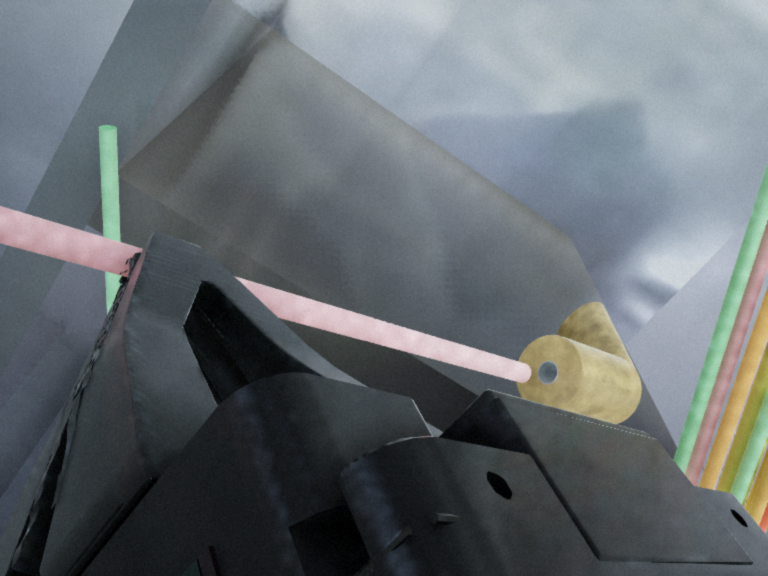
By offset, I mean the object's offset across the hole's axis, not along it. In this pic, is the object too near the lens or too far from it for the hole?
Too far
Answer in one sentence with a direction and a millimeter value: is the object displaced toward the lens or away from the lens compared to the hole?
It is displaced 1.6 mm away from the lens.
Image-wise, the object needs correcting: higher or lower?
Higher
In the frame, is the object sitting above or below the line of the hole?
Below
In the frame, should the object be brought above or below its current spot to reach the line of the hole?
Above
